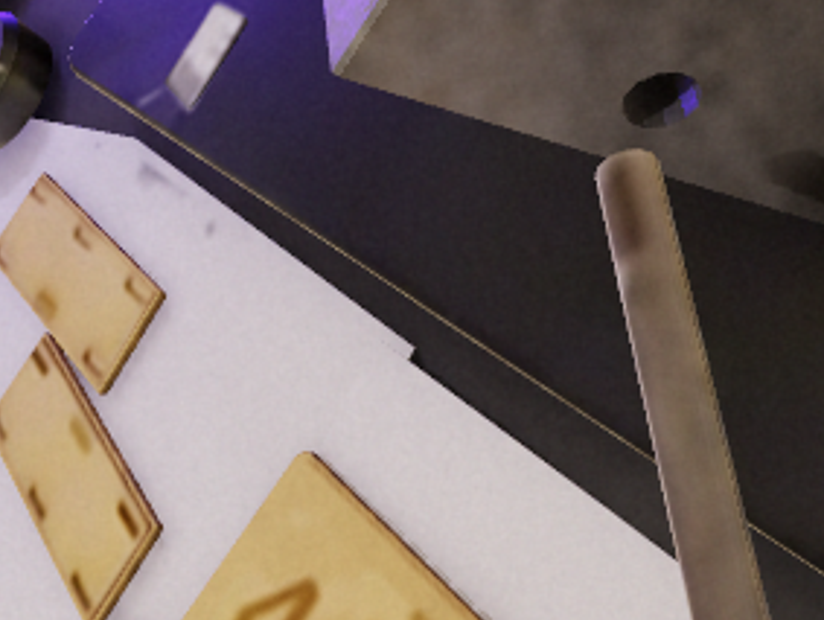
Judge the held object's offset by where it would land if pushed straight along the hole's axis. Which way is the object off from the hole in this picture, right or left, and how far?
Left, 6 mm
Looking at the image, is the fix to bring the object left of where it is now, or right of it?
The fix is to bring it right.
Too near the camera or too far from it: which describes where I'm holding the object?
Too near the camera.
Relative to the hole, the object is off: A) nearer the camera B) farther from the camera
A
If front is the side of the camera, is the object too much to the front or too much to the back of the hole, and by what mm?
Too much to the front, 5 mm.
